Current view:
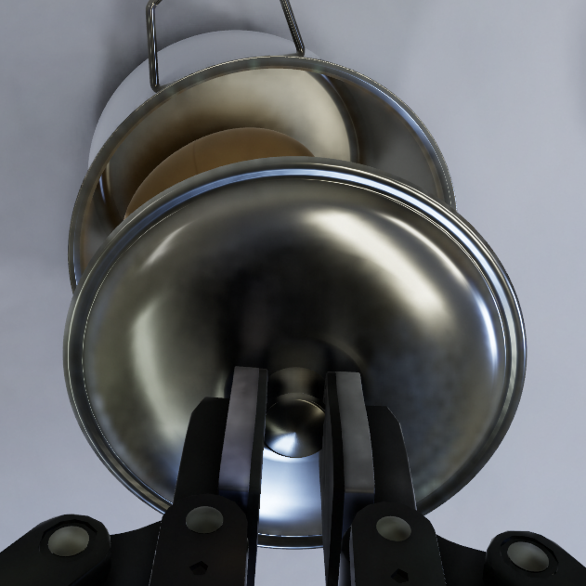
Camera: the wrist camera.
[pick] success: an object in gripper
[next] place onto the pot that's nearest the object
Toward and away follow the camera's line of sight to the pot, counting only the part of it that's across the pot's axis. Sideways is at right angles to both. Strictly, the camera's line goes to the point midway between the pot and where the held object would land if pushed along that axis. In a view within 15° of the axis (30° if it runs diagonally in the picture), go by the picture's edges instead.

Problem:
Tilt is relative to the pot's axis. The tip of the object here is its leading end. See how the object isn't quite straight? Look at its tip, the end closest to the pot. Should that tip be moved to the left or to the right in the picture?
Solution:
Left
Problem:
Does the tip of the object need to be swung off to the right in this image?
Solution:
No.
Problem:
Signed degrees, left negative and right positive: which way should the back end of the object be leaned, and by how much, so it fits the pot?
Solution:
+12°
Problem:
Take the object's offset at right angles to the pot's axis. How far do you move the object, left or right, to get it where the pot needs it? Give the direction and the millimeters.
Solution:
6 mm right
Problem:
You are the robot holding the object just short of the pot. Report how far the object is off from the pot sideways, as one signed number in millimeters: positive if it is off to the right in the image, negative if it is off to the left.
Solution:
-6 mm
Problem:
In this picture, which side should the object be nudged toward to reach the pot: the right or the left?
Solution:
It should be nudged toward the right.
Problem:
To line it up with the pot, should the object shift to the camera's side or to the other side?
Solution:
the camera's side
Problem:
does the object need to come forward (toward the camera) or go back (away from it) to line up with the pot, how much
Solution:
forward, 13 mm
